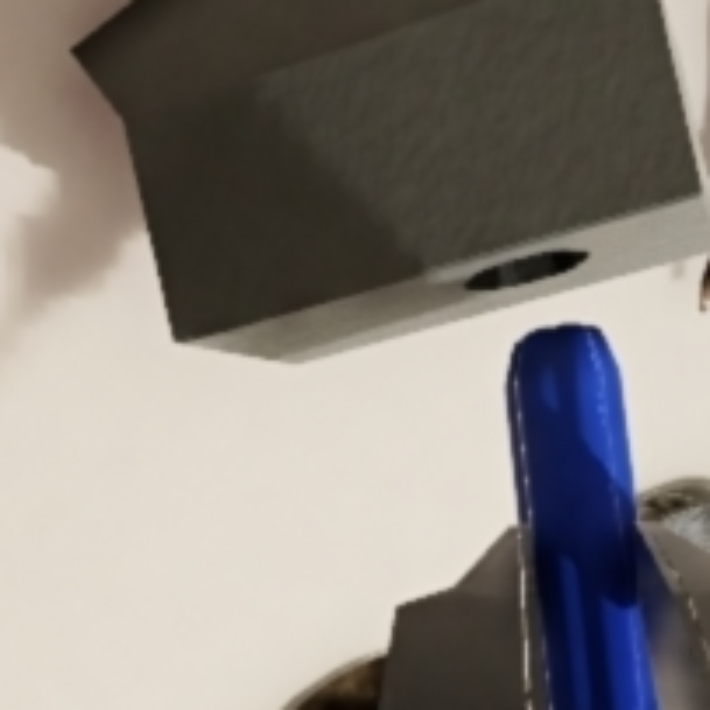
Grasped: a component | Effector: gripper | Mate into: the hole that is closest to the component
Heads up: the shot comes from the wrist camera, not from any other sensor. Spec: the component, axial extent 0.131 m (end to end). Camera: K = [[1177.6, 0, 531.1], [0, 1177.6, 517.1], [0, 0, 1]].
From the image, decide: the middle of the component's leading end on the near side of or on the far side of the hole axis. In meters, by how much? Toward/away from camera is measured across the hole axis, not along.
Near side, 0.002 m
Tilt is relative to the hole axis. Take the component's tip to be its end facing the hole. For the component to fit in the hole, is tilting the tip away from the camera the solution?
No
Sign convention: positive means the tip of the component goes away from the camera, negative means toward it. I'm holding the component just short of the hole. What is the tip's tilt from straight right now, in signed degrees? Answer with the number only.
6
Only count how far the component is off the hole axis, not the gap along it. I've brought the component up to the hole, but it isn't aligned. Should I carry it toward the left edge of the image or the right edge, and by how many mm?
The left edge, 2 mm
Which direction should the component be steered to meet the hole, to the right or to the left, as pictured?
It should be steered to the left.
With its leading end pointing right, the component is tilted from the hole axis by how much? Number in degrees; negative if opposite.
6
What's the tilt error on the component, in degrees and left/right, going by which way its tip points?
6° right
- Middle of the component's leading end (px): (557, 331)
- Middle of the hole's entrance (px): (526, 270)
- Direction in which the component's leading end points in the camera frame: [-0.11, -0.99, 0.10]
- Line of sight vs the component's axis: 75°
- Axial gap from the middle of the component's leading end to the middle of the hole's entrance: 0.008 m
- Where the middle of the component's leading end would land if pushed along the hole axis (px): (542, 263)
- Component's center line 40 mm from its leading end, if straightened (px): (631, 653)
